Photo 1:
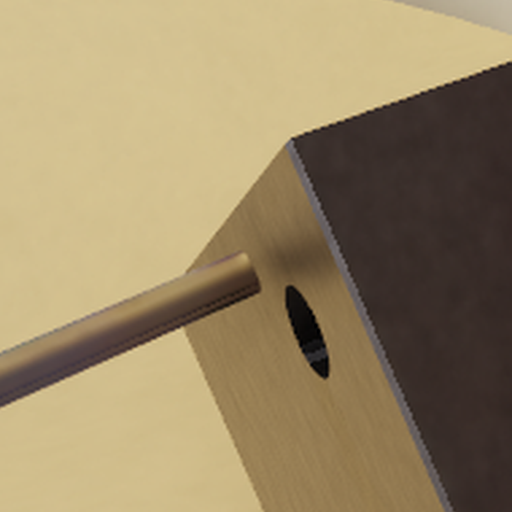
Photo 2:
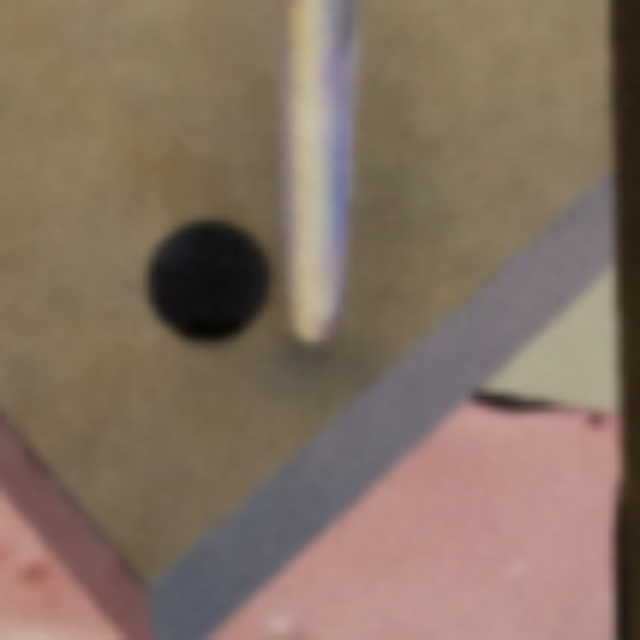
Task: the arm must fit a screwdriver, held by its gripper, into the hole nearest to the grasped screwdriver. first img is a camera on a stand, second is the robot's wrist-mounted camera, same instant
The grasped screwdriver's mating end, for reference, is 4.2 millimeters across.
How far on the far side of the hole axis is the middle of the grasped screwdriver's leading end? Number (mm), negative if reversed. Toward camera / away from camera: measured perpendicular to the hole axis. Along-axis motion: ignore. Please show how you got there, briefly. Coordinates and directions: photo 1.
Photo 1: leading end at [250, 271], hole at [307, 332]
Photo 2: leading end at [314, 312], hole at [208, 280]
Let g be the gap along the axis, d the offset away from photo 1's camera, and s the offset downward in photo 1
s ≈ -6.6 mm
In photo 1 it looks 2.6 mm out along the axis: 0.97 g + 0.26 d = 2.6
In photo 2 it looks 7.1 mm across the axis (right is positive): 0.85 d - 0.53 s = 7.1
Solving: g = 1.5 mm, d = 4.2 mm
Answer: 4.2
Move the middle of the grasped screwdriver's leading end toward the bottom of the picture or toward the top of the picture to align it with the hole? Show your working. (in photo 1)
Leading end at [250, 271], hole at [307, 332]
Gap along the axis ≈ 1.5 mm
Pushed straight in, it lands at [266, 265]
Its miss has a component of 76.5 px toward the top of the picture
Scale that way ≈ 11.67 px/mm
Offset = 76.5 / 11.67 = 6.6 mm
Answer: down
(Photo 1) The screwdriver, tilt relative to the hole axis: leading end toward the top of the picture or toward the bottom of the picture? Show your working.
Leading end at [250, 271]
10 mm back along its center line: [143, 317]
If it were straight, that would be at [141, 311]
The difference has a component of 6.3 px toward the bottom of the picture
At about 11.86 px/mm, that's 6.3 / 11.86 = 0.5 mm
Its back end leans asin(0.5 / 10) = 3° that way, so its leading end points toward the top of the picture
Answer: up
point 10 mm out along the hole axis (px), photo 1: [198, 374]
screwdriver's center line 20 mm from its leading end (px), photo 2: [316, 187]
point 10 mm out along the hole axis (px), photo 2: [206, 228]
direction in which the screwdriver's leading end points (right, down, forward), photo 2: [0.00, 0.60, 0.80]
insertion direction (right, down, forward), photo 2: [-0.01, 0.55, 0.83]
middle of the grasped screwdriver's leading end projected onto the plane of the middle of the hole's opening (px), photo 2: [314, 320]
